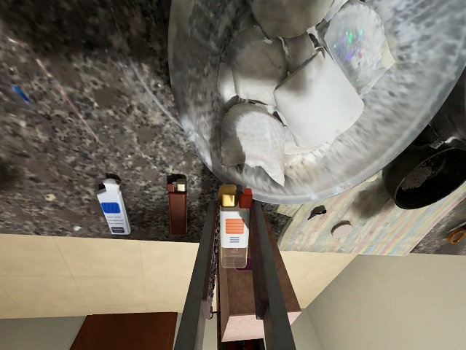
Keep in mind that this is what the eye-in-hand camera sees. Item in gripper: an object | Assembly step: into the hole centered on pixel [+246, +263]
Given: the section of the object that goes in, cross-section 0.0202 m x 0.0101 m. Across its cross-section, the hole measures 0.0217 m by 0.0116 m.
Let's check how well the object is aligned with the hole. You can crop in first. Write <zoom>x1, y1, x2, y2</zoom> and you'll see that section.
<zoom>160, 170, 310, 320</zoom>
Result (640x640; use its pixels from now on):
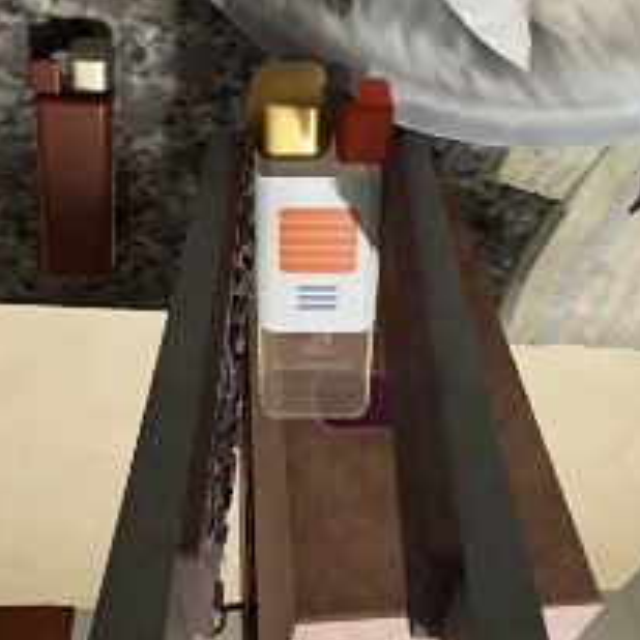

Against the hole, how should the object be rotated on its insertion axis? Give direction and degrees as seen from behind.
Anticlockwise 6°

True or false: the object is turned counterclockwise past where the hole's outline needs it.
False

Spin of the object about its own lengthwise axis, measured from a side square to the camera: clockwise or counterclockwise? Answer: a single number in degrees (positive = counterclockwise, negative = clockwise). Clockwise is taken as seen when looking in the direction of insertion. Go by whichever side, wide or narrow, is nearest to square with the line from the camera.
2

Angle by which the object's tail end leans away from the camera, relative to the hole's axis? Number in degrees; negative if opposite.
1

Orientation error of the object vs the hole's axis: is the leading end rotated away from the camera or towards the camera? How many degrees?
1° towards

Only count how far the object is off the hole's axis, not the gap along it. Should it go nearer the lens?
No

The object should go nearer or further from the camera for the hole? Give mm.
Further, 13.9 mm.

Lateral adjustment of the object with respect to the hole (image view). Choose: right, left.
Right

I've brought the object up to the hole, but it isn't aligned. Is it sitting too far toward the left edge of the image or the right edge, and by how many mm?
The left edge, 10.2 mm

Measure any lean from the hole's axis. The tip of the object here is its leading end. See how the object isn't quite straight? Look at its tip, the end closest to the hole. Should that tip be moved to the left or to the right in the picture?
Left

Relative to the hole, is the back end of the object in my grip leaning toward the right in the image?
No

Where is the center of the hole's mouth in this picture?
(367, 400)

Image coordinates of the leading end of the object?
(314, 399)

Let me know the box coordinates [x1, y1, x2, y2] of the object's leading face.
[263, 377, 365, 422]

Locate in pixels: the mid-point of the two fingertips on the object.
(317, 182)

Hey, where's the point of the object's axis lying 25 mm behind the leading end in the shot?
(315, 307)

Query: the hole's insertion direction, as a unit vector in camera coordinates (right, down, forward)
[-0.14, 0.85, 0.51]

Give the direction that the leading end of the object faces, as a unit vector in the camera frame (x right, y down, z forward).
[-0.01, 0.88, 0.47]

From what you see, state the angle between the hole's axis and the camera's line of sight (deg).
33

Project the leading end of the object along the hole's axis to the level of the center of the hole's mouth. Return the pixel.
(302, 443)

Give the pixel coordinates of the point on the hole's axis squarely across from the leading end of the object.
(381, 356)

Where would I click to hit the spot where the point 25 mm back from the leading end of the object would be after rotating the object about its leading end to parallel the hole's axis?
(335, 315)
